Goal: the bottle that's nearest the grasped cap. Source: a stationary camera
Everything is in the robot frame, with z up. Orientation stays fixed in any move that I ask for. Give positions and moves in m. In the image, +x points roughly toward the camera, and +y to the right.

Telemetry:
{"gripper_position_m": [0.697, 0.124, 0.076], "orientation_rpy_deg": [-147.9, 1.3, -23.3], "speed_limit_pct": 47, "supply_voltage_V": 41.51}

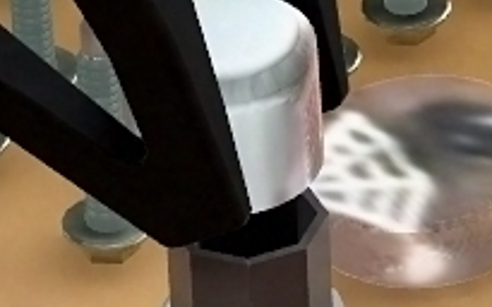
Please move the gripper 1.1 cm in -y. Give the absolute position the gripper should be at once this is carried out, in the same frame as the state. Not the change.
[0.697, 0.113, 0.076]
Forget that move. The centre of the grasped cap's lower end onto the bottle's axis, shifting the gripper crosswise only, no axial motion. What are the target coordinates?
[0.697, 0.127, 0.076]
